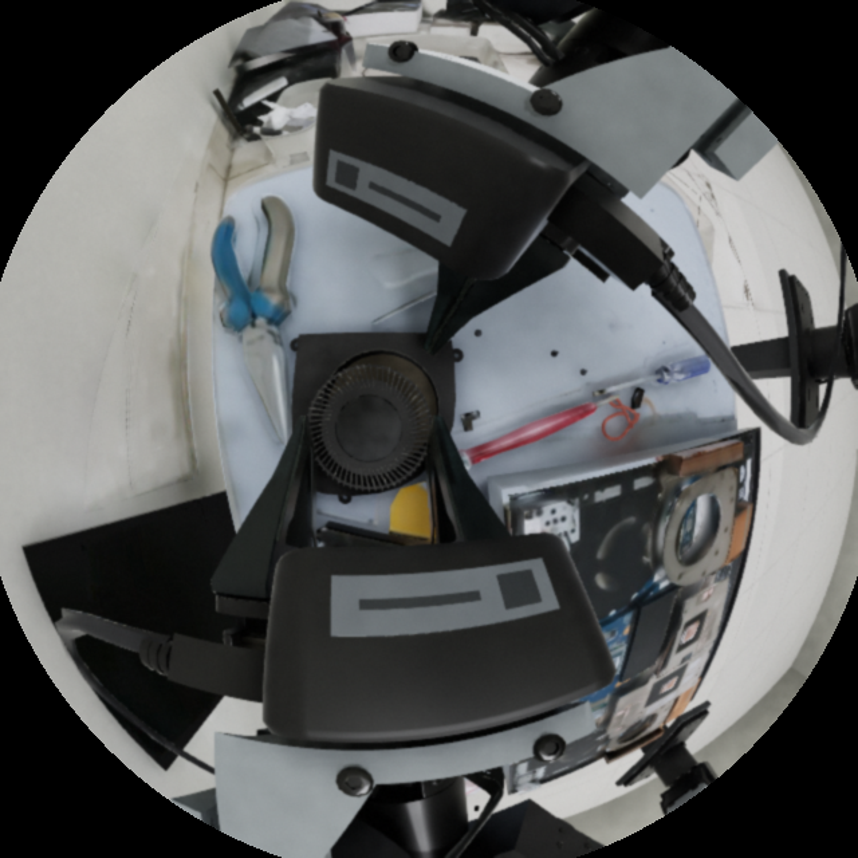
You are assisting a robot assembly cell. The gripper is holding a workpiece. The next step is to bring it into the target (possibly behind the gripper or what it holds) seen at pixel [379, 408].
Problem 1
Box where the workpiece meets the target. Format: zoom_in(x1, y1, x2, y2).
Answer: zoom_in(260, 250, 540, 530)
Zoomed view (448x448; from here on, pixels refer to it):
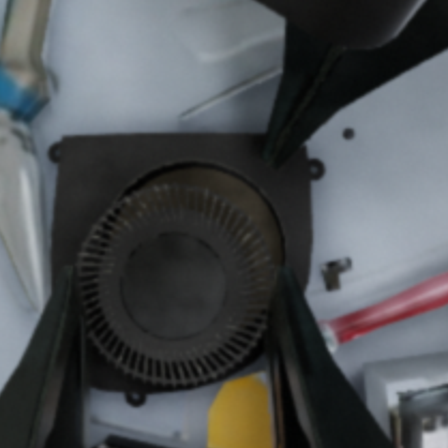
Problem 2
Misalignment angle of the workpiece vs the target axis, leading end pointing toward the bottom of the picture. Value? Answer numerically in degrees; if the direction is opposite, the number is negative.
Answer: -2
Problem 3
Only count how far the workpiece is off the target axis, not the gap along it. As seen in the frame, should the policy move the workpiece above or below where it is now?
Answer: Above
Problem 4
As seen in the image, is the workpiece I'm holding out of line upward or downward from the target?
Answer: downward
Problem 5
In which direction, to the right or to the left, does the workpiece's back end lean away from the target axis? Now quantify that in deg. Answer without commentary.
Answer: right, 6°
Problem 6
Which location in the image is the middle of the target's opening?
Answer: [190, 254]
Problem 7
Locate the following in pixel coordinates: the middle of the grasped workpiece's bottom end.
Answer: [174, 285]
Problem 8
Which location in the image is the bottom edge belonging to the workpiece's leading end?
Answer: [176, 383]
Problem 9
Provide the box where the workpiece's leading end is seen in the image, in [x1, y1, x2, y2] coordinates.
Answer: [76, 184, 273, 383]
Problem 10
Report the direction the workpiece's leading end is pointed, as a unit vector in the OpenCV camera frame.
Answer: [-0.15, -0.09, 0.98]
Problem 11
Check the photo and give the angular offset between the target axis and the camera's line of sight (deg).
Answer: 7°
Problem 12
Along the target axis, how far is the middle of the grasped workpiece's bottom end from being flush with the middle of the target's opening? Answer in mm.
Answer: Can't tell exactly when looking along the axis: roughly 4 to 21 mm. A look from the side would settle it.
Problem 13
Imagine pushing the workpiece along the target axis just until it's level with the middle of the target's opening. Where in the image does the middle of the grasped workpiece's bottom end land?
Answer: [180, 283]
